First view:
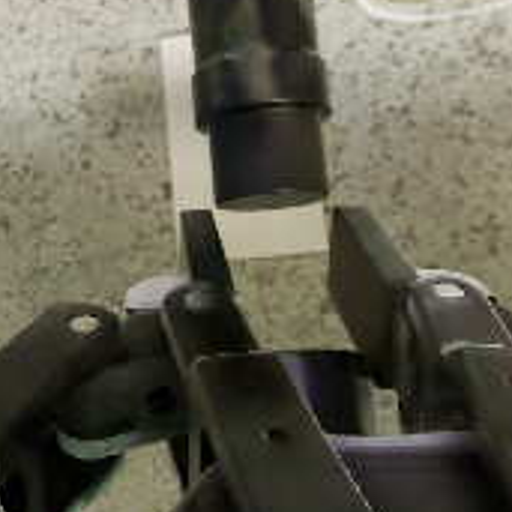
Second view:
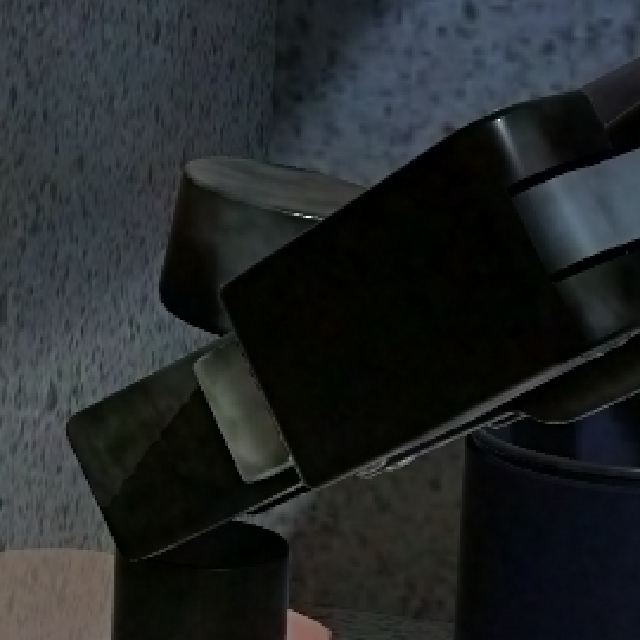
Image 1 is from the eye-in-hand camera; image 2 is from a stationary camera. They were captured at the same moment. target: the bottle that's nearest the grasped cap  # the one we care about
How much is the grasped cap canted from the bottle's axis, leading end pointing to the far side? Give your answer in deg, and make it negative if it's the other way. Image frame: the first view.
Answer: 10
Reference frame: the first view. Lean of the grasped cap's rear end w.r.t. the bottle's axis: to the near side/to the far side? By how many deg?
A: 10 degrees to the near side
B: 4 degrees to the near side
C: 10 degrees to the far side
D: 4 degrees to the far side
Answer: A
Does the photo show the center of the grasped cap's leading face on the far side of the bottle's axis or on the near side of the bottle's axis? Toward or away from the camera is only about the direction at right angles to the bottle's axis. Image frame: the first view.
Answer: Near side
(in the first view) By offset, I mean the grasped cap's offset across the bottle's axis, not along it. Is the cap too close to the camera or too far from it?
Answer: Too close
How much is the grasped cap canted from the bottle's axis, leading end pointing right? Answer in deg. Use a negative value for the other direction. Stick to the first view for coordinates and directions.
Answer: 1
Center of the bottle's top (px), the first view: (271, 202)
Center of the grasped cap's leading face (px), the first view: (289, 359)
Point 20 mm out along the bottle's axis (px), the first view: (282, 297)
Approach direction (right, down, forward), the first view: [-0.07, -0.97, 0.24]
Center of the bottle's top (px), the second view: (202, 540)
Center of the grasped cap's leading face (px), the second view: (263, 321)
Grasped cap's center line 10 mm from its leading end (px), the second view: (279, 251)
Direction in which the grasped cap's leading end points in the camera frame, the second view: [-0.19, 0.94, 0.28]
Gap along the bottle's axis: 32.3 mm
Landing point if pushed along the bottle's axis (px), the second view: (253, 548)
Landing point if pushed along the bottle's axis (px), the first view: (271, 196)
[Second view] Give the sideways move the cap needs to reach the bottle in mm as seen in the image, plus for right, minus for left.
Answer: -7.0 mm
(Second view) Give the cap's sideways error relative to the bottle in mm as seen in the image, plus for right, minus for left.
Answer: +7.0 mm
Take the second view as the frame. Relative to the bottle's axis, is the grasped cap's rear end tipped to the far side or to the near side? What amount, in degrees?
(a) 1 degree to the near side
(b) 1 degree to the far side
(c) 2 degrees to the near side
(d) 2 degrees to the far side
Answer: c
